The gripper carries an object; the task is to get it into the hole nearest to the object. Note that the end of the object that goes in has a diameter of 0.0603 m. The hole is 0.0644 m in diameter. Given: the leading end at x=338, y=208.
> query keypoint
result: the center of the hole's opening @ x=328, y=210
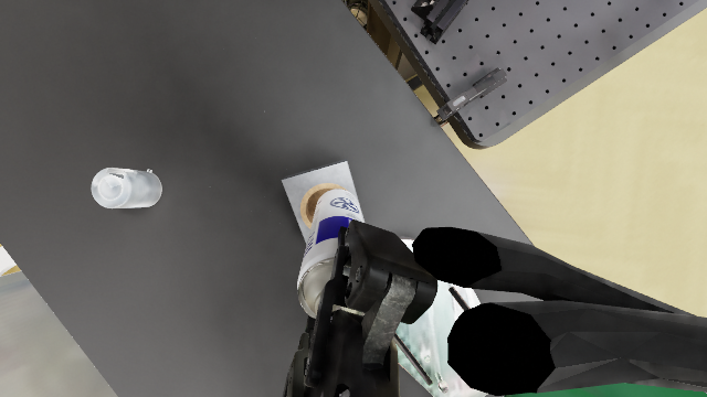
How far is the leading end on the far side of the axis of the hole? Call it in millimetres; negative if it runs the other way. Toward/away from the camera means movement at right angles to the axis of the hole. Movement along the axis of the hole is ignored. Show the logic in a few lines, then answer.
Leading end at x=338, y=208, hole at x=328, y=210
Gap along the axis ≈ 3.5 mm
Pushed straight in, it lands at x=338, y=207
Its miss has a component of 3.2 px toward the camera
Scale that way ≈ 0.66 px/mm
Offset = 3.2 / 0.66 = 4.8 mm
Final answer: -4.8

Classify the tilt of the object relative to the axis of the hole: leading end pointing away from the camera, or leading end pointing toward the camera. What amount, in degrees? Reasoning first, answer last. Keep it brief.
Leading end at x=338, y=208
50 mm back along its center line: x=338, y=223
If it were straight, that would be at x=337, y=222
The difference has a component of 0.9 px away from the camera
At about 0.77 px/mm, that's 0.9 / 0.77 = 1.2 mm
Its back end leans asin(1.2 / 50) = 1° that way, so its leading end points toward the camera
Final answer: Toward, 1°

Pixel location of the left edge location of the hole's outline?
x=305, y=208

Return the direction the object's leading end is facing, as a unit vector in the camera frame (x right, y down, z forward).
[-0.07, -0.32, 0.95]

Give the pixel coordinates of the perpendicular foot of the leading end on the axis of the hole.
x=328, y=211
